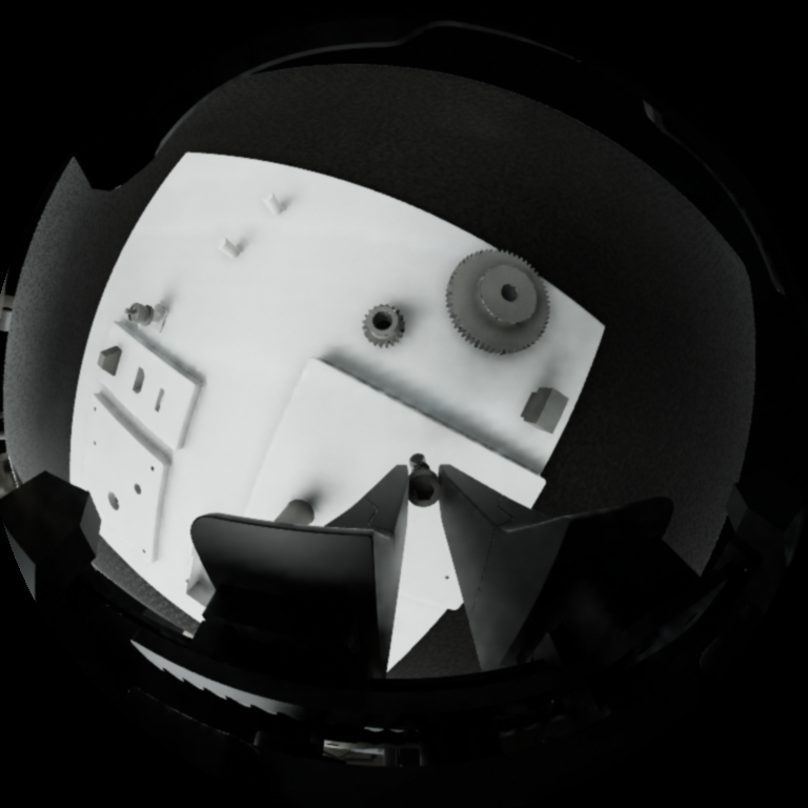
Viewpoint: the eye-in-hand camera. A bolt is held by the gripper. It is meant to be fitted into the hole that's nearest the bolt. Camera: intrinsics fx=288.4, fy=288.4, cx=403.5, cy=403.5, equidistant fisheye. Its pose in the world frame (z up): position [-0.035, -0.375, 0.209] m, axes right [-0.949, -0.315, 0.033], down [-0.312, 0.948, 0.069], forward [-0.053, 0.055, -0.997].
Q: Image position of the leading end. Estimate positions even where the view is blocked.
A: [420, 469]
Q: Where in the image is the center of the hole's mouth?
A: [418, 461]
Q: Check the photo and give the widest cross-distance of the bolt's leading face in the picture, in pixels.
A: 18 px
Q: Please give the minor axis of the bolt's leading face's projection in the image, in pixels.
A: 17 px
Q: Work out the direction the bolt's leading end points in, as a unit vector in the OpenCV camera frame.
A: [0.02, -0.05, 1.00]
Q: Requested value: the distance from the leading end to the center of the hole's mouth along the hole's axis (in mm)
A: 20.3 mm
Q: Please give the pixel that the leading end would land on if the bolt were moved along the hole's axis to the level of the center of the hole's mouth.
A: [417, 458]
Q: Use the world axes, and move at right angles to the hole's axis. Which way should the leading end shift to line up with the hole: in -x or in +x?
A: -x
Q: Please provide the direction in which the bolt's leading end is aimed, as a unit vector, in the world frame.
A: [-0.05, 0.01, -1.00]
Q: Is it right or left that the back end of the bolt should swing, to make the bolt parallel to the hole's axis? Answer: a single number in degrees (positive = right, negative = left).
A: 2
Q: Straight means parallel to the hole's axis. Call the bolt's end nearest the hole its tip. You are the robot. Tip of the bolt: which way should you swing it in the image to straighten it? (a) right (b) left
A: b
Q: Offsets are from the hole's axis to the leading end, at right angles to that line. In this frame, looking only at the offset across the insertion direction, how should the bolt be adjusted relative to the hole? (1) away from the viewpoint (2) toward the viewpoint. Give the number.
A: 1
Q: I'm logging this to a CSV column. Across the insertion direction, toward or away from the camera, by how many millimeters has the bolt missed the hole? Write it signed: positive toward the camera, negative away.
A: 1.9
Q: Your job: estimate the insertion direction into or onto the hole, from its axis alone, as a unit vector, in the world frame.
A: [0.00, 0.00, -1.00]
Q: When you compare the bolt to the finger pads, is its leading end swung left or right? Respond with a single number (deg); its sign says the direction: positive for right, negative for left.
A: 3
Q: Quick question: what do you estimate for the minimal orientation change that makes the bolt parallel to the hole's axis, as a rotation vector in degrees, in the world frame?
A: [0, -3, 0]
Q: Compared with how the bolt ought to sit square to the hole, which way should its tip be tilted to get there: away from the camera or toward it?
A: Toward it
